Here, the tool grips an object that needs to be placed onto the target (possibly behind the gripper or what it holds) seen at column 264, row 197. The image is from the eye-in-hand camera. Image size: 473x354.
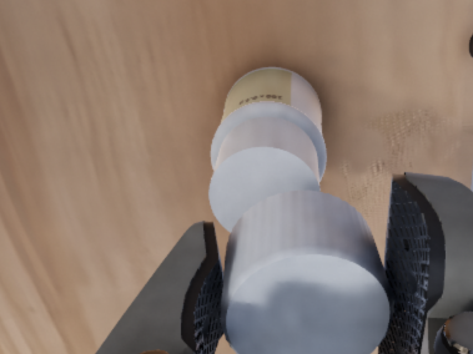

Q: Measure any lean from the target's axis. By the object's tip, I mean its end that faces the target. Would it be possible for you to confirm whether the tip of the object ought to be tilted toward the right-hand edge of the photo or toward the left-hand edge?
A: It ought to be tilted toward the right-hand edge.
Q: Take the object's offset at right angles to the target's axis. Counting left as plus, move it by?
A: 10.1 mm
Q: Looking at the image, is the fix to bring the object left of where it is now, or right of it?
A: The fix is to bring it left.
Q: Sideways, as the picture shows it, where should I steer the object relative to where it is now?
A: Further left
